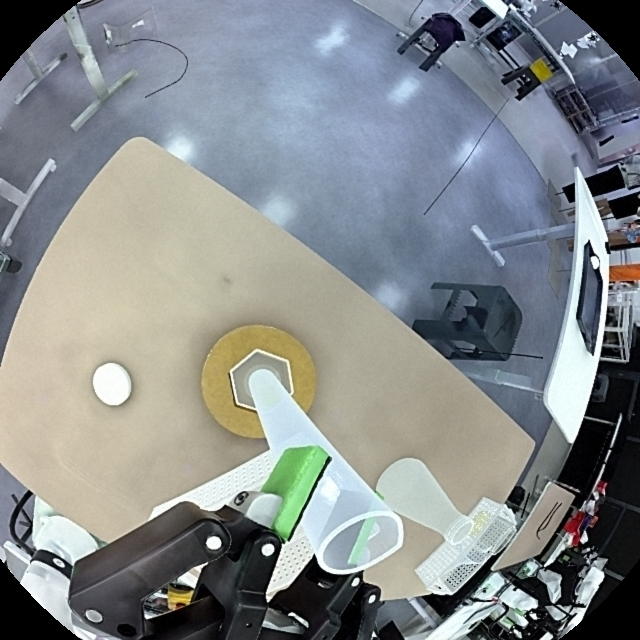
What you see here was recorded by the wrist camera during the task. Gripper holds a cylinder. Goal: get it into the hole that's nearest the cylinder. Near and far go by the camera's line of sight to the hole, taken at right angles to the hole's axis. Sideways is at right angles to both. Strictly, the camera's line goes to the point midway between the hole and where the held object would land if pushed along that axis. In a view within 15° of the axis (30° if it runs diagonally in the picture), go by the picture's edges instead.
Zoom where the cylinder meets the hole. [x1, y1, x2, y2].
[180, 340, 430, 590]
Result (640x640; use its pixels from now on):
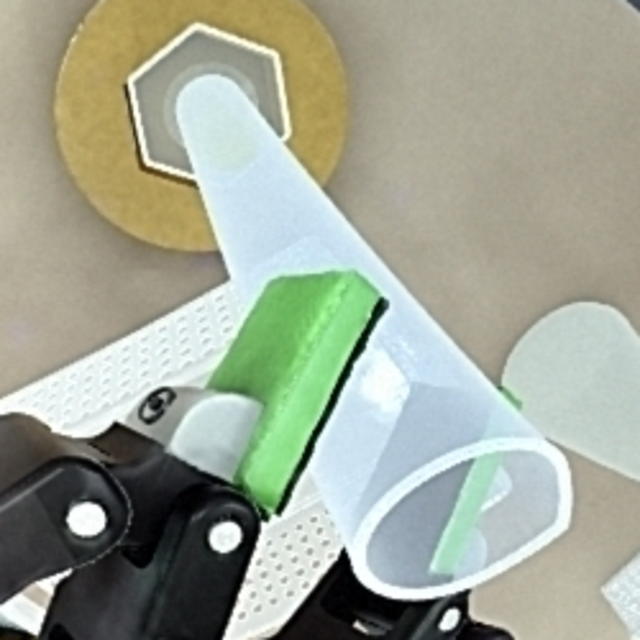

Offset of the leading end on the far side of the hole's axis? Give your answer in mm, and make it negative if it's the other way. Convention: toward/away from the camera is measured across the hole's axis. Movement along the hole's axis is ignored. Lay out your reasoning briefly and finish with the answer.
Leading end at [210, 107], hole at [205, 115]
Gap along the axis ≈ 4.7 mm
Pushed straight in, it lands at [208, 104]
Its miss has a component of 8.5 px towards the camera
Scale that way ≈ 2.14 px/mm
Offset = 8.5 / 2.14 = 4.0 mm
Final answer: -4.0

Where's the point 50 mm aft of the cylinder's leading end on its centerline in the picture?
[227, 140]

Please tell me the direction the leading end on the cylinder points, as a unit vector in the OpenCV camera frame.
[-0.33, -0.03, 0.94]

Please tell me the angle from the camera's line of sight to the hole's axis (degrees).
16°

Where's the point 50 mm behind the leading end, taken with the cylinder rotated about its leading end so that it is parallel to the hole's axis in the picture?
[226, 139]
